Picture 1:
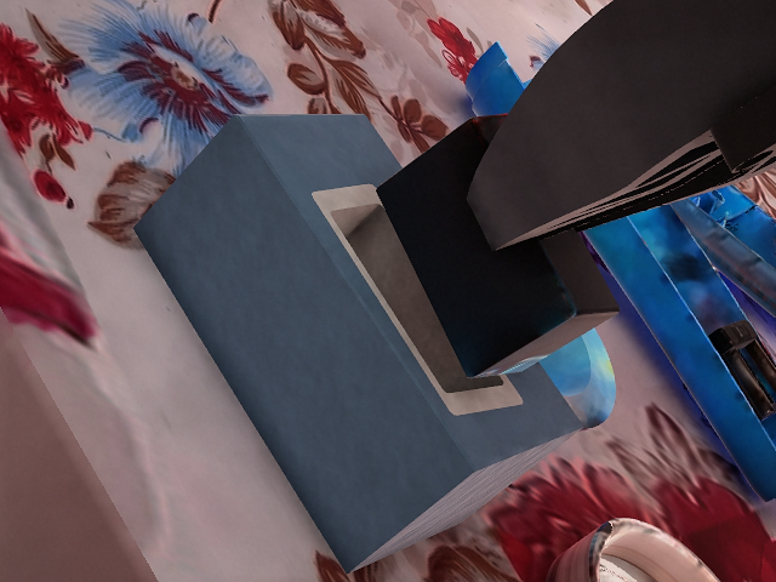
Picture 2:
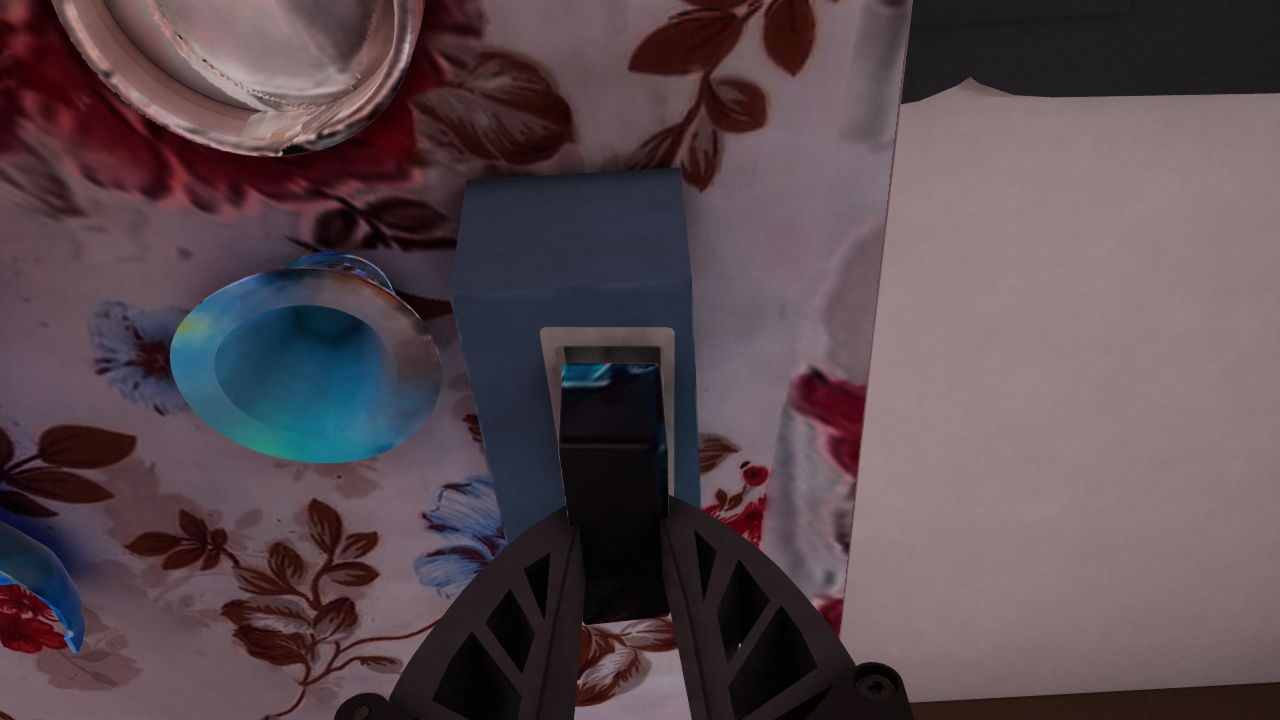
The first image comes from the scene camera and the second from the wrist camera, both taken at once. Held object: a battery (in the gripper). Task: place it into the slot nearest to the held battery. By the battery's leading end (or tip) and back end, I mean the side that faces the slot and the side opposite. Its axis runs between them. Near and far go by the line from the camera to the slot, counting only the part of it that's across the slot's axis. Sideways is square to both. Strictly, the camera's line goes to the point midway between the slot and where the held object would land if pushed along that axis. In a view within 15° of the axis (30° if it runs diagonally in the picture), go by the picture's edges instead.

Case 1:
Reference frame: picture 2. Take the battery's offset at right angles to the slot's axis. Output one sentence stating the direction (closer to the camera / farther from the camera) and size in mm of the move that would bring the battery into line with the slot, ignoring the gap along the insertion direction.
Move it 2 mm farther from the camera.
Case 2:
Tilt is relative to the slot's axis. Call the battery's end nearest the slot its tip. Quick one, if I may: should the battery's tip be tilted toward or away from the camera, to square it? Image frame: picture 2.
Toward
